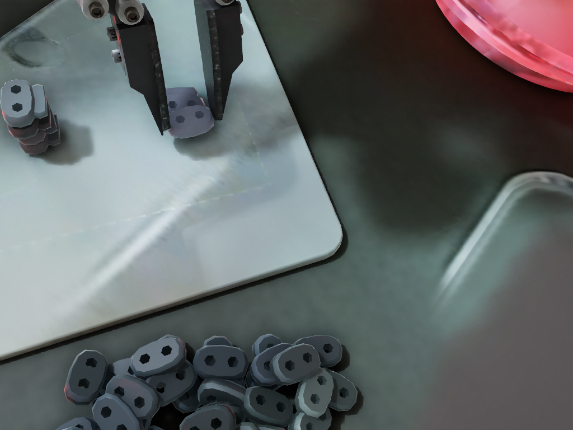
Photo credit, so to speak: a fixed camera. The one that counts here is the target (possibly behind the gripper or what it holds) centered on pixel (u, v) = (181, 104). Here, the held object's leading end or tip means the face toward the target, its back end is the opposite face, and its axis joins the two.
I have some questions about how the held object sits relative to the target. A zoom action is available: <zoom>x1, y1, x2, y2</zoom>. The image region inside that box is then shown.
<zoom>140, 70, 260, 190</zoom>
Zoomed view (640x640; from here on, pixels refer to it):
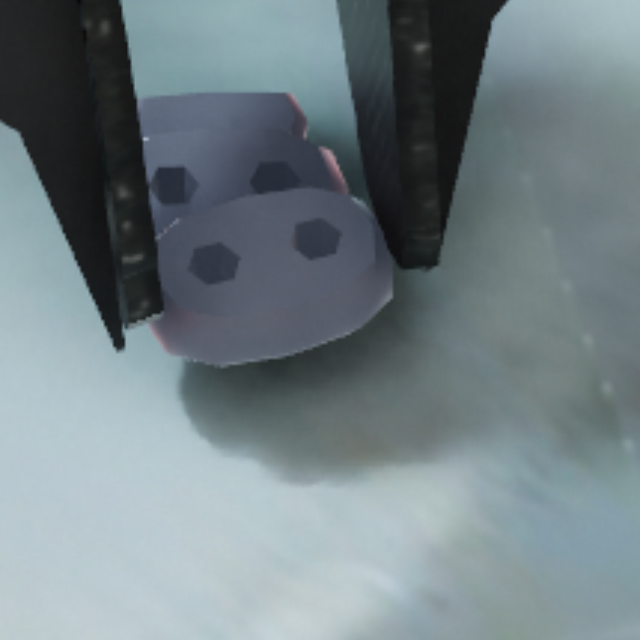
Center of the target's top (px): [223, 182]
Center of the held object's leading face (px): [266, 301]
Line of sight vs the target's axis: 33 degrees
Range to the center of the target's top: 33.4 cm
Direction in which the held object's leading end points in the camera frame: [-0.11, 0.47, 0.87]
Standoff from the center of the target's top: 2.8 mm
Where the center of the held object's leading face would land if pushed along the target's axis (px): [265, 318]
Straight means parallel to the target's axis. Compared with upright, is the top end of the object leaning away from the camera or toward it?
away
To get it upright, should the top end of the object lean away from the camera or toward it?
toward
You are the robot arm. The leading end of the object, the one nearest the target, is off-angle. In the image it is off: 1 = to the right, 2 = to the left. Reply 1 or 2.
1
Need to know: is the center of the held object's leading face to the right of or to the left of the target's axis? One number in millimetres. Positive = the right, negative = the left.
+4.1
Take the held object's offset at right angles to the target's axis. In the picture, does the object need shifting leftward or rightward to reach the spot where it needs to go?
It needs shifting leftward.
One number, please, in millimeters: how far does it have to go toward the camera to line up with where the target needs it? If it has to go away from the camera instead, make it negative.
-13.7 mm
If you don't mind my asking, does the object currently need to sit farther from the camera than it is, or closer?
farther
